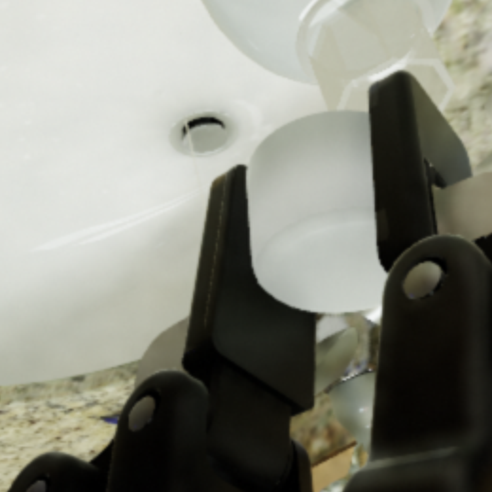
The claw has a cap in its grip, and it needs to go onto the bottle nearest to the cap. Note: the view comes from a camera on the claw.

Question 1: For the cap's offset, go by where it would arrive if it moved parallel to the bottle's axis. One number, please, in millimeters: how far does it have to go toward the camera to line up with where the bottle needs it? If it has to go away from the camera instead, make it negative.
-6.6 mm
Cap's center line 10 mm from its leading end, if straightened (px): x=351, y=222
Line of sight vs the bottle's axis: 51°
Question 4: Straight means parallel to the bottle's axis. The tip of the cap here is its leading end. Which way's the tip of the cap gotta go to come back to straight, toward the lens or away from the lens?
Toward
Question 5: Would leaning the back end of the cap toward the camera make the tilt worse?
Yes
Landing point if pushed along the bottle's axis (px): x=314, y=109
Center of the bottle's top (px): x=394, y=104
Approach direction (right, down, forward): [-0.28, -0.80, 0.53]
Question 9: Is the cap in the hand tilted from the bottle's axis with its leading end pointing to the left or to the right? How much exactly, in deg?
7° right
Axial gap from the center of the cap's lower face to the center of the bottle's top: 14.3 mm
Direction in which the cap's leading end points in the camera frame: [-0.14, -0.78, 0.61]
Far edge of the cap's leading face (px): x=356, y=221
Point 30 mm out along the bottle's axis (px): x=450, y=240
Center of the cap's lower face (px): x=335, y=172
